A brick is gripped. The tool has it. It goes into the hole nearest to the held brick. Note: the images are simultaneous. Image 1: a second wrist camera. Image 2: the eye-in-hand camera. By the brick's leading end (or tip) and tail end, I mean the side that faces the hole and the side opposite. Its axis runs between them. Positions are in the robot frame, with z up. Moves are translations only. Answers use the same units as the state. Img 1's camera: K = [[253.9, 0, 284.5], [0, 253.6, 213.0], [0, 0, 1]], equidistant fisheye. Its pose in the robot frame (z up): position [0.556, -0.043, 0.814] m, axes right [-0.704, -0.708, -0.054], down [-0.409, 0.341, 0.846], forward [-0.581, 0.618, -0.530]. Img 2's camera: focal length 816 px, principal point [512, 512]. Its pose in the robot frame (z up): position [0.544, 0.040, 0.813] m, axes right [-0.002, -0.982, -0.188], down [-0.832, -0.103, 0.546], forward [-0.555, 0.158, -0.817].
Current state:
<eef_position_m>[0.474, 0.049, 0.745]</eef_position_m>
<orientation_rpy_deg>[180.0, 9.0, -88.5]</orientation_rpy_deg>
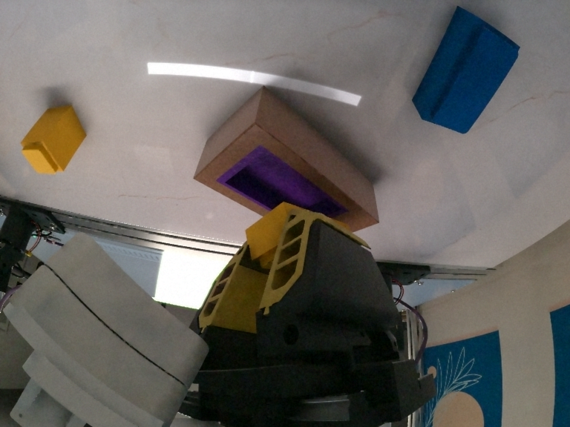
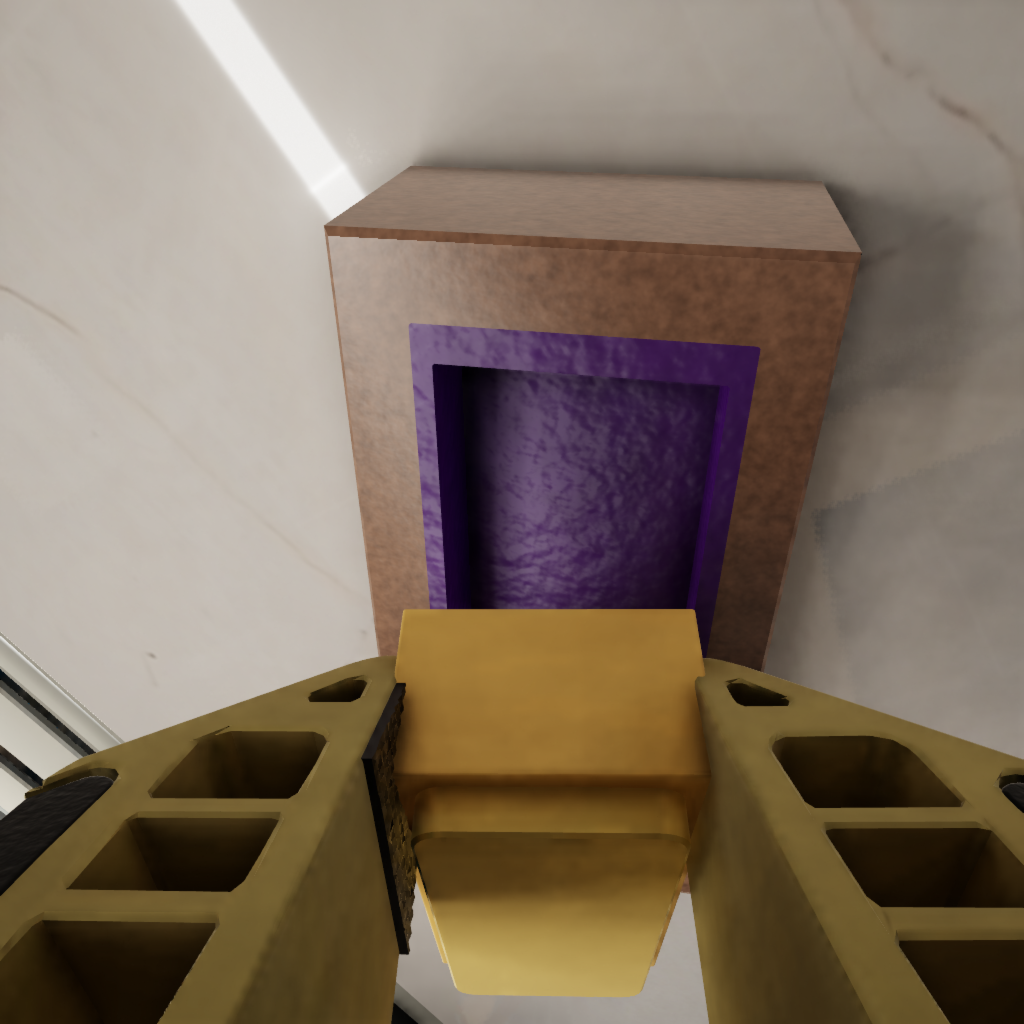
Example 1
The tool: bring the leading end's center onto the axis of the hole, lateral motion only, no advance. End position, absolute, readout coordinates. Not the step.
[0.489, 0.049, 0.745]
